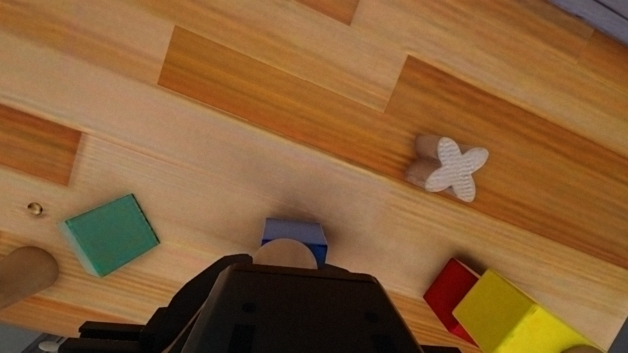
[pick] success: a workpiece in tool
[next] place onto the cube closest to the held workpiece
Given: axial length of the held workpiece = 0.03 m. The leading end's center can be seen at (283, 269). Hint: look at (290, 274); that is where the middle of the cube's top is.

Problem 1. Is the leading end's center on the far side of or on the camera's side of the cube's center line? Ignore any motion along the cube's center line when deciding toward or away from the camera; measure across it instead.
Camera's side
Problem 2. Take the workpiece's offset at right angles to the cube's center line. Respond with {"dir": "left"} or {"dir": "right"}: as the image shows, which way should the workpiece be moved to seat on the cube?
{"dir": "right"}
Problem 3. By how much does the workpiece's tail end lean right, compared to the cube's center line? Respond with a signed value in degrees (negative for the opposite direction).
-1
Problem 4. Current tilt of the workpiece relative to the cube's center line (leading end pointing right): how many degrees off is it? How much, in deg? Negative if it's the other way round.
1
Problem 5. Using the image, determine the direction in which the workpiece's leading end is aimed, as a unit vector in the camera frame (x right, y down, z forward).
[-0.08, -0.18, 0.98]
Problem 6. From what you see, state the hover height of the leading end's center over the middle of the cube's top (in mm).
0
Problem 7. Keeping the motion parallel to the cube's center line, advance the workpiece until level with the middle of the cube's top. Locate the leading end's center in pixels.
(283, 268)
